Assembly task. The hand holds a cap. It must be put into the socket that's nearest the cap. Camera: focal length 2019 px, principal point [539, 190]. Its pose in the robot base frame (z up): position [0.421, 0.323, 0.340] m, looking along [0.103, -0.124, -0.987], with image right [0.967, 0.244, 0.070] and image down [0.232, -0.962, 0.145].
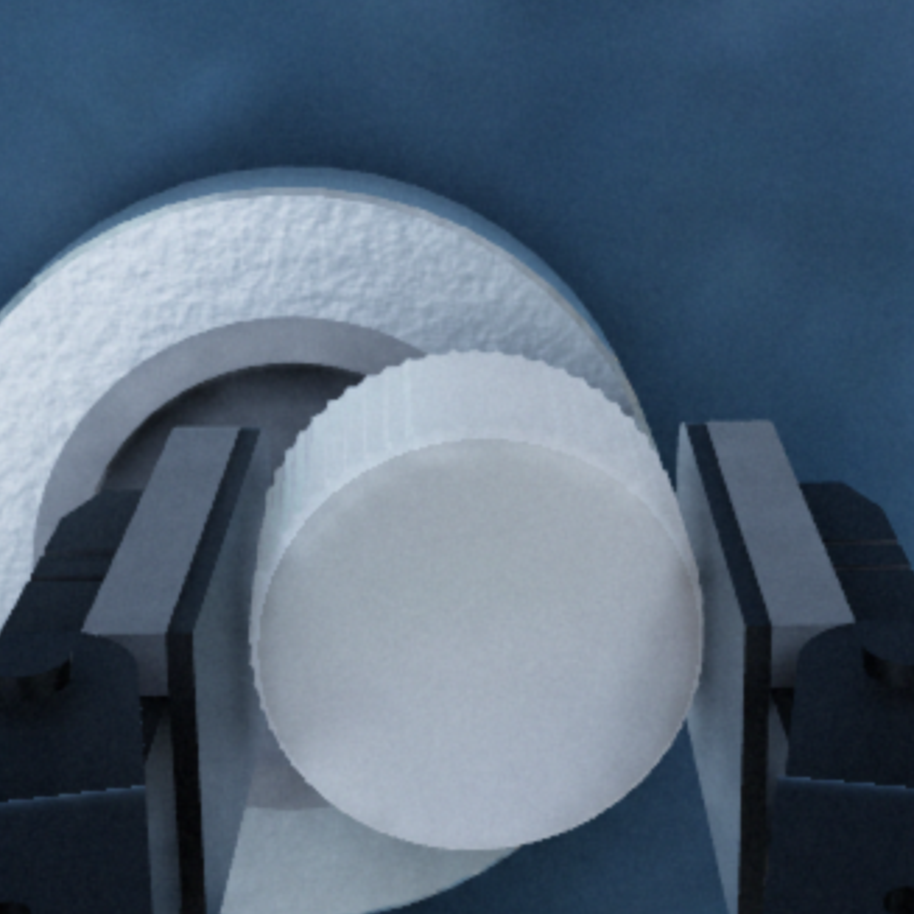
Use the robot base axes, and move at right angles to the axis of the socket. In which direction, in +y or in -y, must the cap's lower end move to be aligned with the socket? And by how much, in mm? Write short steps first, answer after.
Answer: Move right ≈ -14.4 mm, along [0.98, 0.21, 0.00]
Move away from the camera ≈ 7.8 mm, along [0.21, -0.98, 0.00]
y: -14.4 × 0.21 + 7.8 × -0.98 = -10.7 mm
So: -y, 10.7 mm

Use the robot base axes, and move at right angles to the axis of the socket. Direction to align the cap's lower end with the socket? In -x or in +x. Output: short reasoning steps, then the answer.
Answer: Move right ≈ -14.4 mm, along [0.98, 0.21, 0.00]
Move away from the camera ≈ 7.8 mm, along [0.21, -0.98, 0.00]
x: -14.4 × 0.98 + 7.8 × 0.21 = -12.5 mm
So: -x

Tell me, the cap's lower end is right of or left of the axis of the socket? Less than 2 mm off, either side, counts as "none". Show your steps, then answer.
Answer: Leading end at [470, 551], socket at [292, 567]
Gap along the axis ≈ 18.4 mm
Pushed straight in, it lands at [462, 482]
Its miss has a component of 167.7 px right
Scale that way ≈ 11.63 px/mm
Offset = 167.7 / 11.63 = 14.4 mm
So: right

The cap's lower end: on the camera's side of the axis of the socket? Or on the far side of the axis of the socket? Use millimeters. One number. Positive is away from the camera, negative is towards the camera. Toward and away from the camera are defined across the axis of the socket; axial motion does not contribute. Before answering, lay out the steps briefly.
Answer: Leading end at [470, 551], socket at [292, 567]
Gap along the axis ≈ 18.4 mm
Pushed straight in, it lands at [462, 482]
Its miss has a component of 87.7 px towards the camera
Scale that way ≈ 11.2 px/mm
Offset = 87.7 / 11.2 = 7.8 mm
So: -7.8

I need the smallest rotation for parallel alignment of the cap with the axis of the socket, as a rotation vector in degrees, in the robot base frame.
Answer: [-4, -1, 0]

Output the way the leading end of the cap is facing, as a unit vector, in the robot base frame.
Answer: [-0.02, 0.07, -1.00]

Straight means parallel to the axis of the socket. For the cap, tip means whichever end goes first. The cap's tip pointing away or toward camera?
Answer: toward
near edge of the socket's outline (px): [297, 362]
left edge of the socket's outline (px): [79, 564]
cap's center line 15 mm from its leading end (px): [479, 634]
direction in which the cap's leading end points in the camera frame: [-0.07, -0.21, 0.97]
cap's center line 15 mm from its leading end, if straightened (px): [478, 620]
